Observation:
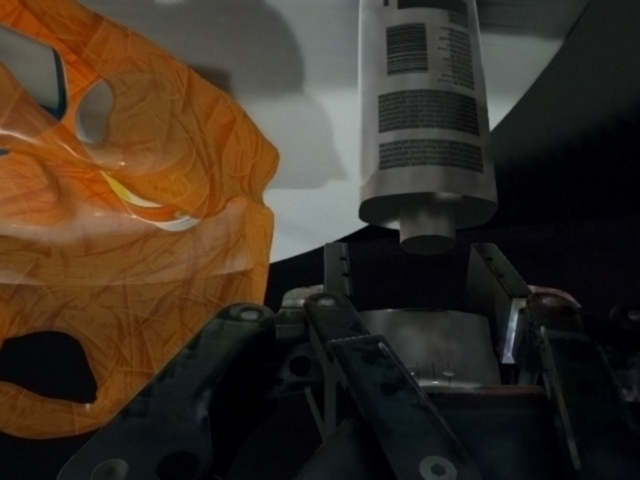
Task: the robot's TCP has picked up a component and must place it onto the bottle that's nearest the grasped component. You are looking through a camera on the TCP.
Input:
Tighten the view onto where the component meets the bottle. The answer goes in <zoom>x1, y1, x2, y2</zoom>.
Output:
<zoom>270, 160, 530, 420</zoom>
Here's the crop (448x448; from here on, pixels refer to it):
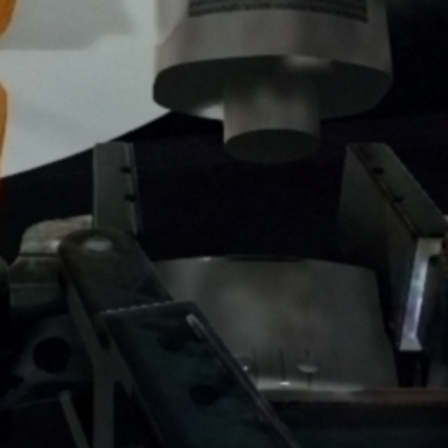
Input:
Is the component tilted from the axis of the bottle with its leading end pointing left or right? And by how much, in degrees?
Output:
2° left
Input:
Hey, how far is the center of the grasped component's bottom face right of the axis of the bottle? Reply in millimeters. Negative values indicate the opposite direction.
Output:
-5.8
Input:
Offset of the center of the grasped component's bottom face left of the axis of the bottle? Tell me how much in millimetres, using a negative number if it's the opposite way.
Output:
5.8
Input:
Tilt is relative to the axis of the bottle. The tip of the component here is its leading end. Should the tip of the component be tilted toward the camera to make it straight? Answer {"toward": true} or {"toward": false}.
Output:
{"toward": true}
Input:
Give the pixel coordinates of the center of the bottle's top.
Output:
(272, 146)
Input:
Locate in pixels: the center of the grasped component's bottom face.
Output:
(246, 286)
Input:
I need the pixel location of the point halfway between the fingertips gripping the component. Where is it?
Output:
(233, 186)
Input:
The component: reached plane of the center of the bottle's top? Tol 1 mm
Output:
no
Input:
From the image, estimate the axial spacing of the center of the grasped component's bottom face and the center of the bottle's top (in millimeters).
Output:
26.9
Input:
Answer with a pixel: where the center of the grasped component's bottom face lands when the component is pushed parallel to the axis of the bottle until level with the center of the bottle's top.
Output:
(241, 147)
